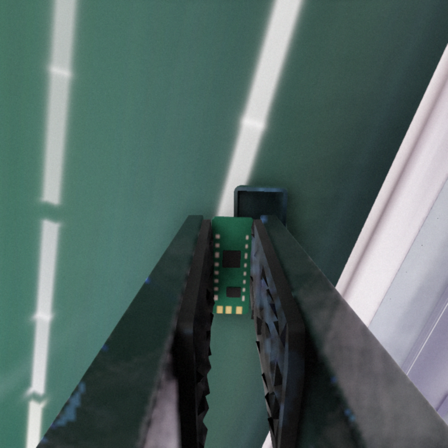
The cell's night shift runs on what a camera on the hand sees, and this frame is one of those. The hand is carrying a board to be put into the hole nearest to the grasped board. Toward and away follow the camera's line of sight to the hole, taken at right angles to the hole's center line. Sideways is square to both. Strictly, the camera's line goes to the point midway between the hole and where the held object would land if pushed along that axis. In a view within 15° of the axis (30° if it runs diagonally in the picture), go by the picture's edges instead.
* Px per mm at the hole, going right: 3.4
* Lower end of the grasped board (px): [230, 266]
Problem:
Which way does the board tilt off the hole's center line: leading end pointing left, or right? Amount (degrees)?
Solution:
Left, 13 deg
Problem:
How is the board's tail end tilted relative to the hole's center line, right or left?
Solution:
Right
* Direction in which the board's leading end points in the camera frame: [0.00, -0.30, 0.95]
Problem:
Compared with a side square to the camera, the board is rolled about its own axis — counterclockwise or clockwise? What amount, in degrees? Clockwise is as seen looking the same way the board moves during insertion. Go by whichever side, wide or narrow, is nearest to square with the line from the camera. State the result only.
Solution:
Clockwise, 5 deg
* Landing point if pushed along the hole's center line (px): [237, 254]
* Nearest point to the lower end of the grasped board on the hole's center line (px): [254, 254]
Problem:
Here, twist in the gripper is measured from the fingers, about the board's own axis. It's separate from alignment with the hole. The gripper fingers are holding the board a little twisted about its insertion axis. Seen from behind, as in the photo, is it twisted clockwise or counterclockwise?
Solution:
Clockwise
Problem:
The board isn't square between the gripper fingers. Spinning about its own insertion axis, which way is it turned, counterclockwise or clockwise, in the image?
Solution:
clockwise
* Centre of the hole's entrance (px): [258, 243]
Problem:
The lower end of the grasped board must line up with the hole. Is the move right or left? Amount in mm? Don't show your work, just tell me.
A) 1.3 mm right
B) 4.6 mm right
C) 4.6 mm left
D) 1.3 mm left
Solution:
B
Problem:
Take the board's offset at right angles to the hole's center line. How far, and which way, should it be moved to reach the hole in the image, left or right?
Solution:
4.6 mm right
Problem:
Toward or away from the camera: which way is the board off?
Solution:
Away from the camera
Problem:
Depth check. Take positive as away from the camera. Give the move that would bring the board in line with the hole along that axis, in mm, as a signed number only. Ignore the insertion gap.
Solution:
-6.1
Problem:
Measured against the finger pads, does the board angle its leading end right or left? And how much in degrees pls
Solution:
0 deg
